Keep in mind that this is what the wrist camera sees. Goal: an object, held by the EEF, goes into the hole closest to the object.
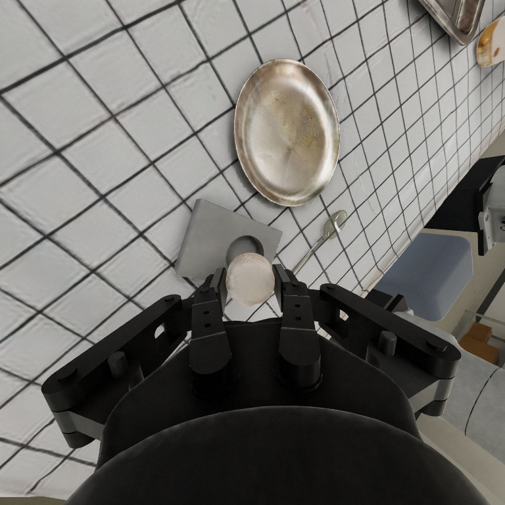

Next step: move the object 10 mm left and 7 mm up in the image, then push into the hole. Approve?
Not yet. That move goes the wrong way. Tilt the object's tail end 24° right and 4° up in the image, pivoting on its leading end. Move the object 10 mm right and 7 mm up in the image. Then slide it straight in.

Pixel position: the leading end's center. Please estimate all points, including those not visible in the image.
(249, 274)

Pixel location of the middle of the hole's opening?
(245, 256)

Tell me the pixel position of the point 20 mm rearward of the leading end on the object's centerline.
(250, 285)

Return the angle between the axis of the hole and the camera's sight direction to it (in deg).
28°

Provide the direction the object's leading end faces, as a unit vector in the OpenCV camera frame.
[-0.04, -0.29, 0.96]

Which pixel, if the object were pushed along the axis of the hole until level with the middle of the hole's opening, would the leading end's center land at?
(236, 264)
